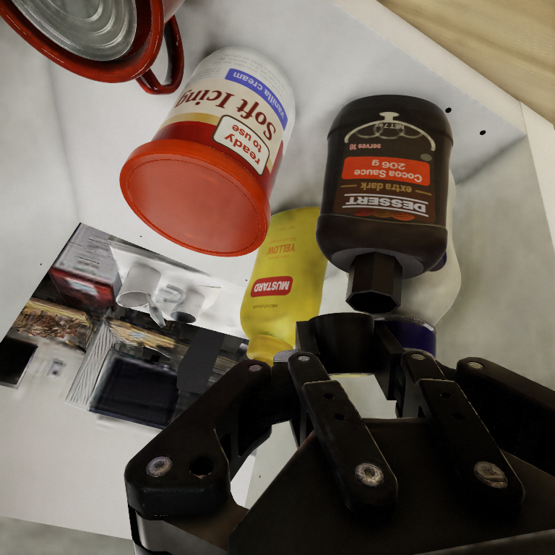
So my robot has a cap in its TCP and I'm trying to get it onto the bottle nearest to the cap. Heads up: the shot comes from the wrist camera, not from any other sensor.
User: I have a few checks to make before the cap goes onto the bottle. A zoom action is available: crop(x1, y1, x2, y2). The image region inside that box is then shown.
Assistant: crop(220, 230, 420, 430)
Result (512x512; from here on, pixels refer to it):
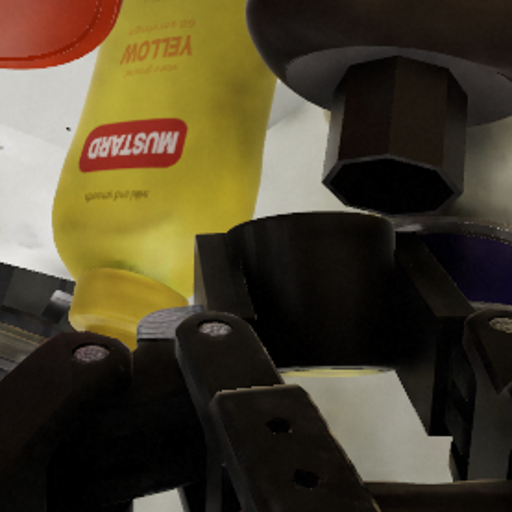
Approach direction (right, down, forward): [0.22, -0.85, 0.48]
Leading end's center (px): (308, 231)
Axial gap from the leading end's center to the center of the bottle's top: 11 mm
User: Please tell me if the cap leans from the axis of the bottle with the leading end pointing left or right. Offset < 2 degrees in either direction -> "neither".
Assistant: Left
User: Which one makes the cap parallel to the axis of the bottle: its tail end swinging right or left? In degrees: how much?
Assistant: 12 degrees left
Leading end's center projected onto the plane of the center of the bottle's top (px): (315, 181)
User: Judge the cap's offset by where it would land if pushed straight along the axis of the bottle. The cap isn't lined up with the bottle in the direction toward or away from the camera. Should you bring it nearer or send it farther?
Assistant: Nearer
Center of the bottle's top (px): (390, 187)
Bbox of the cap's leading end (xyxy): [226, 210, 393, 249]
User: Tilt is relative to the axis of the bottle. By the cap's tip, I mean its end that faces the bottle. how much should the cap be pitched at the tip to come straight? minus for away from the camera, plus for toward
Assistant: -11°
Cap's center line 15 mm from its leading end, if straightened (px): (297, 305)
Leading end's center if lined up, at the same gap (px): (385, 239)
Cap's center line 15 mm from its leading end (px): (314, 310)
